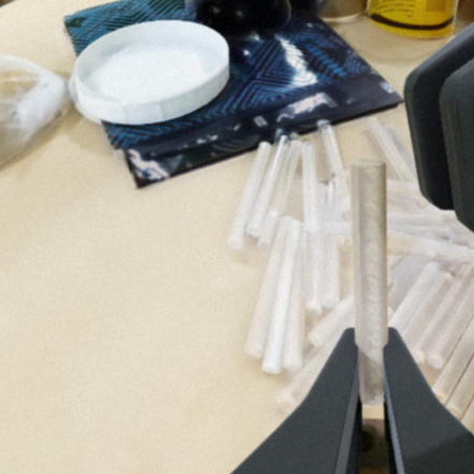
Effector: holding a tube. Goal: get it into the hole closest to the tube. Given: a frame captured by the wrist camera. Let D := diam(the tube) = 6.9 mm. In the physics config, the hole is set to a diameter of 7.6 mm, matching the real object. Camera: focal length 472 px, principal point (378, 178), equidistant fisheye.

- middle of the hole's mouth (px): (359, 441)
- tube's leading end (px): (373, 397)
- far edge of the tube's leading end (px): (372, 387)
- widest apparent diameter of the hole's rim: 31 px
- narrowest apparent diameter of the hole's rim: 22 px
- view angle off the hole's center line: 41°
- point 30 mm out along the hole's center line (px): (358, 347)
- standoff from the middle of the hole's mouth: 15.2 mm
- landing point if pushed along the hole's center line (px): (372, 440)
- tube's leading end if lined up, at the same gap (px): (358, 398)
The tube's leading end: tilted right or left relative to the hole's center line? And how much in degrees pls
right, 1°
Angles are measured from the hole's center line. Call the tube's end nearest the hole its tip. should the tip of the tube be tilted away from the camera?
yes
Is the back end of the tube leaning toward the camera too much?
No
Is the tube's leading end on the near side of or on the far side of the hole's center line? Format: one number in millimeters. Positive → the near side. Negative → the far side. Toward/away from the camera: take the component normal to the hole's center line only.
-0.4
